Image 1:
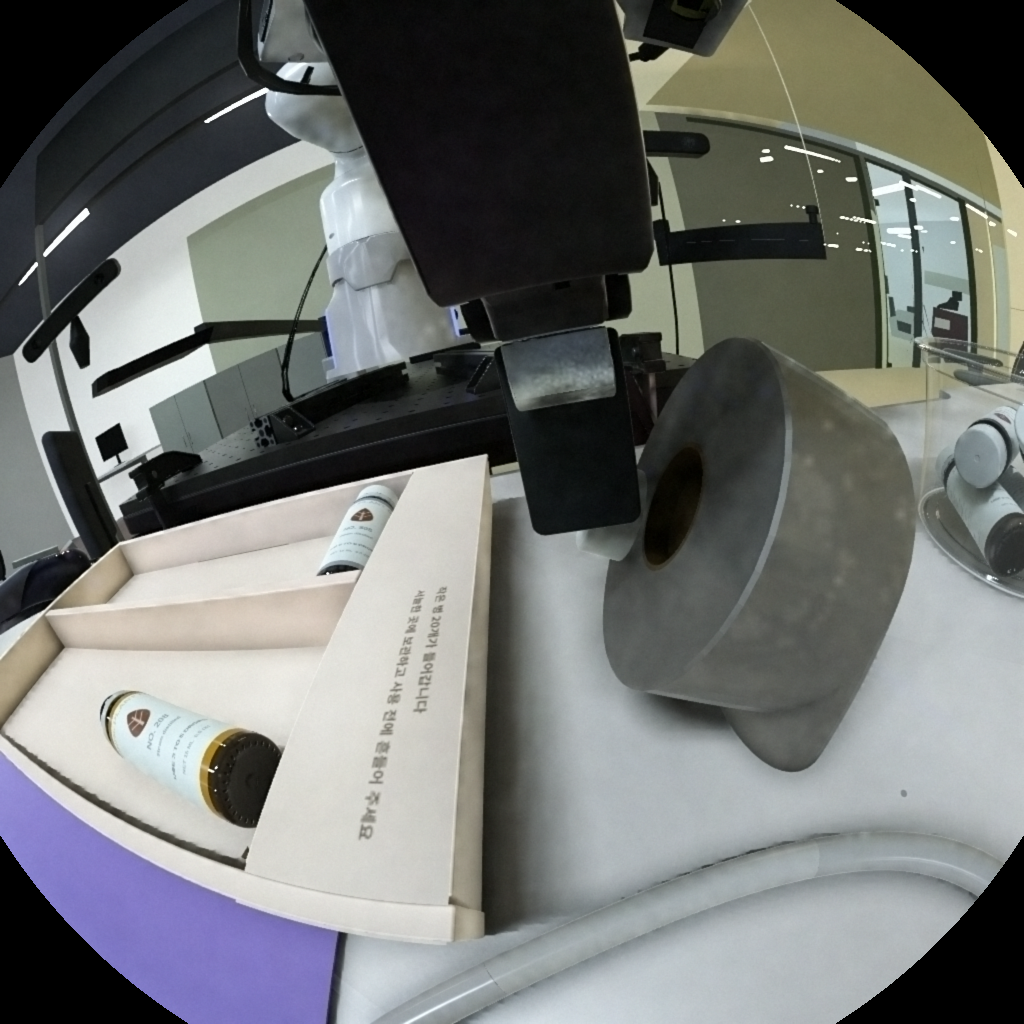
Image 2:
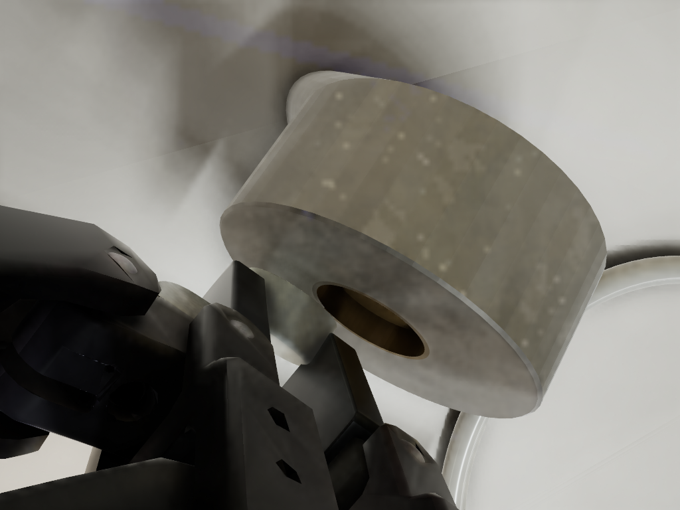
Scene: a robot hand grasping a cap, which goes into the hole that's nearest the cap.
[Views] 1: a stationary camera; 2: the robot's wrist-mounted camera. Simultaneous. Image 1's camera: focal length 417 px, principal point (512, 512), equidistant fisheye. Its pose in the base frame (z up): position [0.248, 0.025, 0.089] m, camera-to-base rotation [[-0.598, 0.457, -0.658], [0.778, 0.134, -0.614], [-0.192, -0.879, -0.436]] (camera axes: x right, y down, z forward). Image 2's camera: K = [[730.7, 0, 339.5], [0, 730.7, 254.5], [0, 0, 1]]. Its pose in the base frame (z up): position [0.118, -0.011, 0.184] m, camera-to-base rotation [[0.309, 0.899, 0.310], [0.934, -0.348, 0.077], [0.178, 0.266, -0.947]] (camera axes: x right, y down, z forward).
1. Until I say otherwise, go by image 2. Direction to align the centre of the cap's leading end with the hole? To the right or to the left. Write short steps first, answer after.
Leading end at (292, 298), hole at (369, 321)
Gap along the axis ≈ 3.0 mm
Pushed straight in, it lands at (299, 287)
Its miss has a component of 77.4 px to the left
Scale that way ≈ 4.92 px/mm
Offset = 77.4 / 4.92 = 15.7 mm
Final answer: right

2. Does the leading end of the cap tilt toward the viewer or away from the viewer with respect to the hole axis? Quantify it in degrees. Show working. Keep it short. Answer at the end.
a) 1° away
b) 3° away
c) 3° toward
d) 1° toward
If it were straight, the cap would be seen about 74° from end-on
It's seen about 77° from end-on
Its tail end leans 77 - 74 = 3° away from the viewer, so its leading end points toward the viewer
Final answer: c

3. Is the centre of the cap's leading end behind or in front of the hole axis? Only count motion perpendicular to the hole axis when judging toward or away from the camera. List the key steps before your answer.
Image 2: leading end at (292, 298), hole at (369, 321)
Image 1: leading end at (629, 515), hole at (670, 505)
Let g be the gap along the axis, d the offset away from image 2's camera, and s the offset to the right in image 2
s ≈ -15.7 mm
In image 2 it looks 4.2 mm out along the axis: 0.95 g + 0.3 d + 0.02 s = 4.2
In image 1 it looks 5.5 mm across the axis (down is positive): 1.0 d = 5.5
Solving: g = 3.0 mm, d = 5.5 mm
Final answer: behind
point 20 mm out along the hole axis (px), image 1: (577, 472)
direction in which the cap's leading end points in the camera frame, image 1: [0.97, 0.25, -0.01]
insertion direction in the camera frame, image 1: [0.95, 0.30, 0.01]
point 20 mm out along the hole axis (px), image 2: (317, 407)
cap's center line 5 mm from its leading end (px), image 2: (278, 318)
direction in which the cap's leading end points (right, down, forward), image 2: [0.53, -0.80, 0.30]
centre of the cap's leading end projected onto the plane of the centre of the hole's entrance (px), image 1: (640, 519)
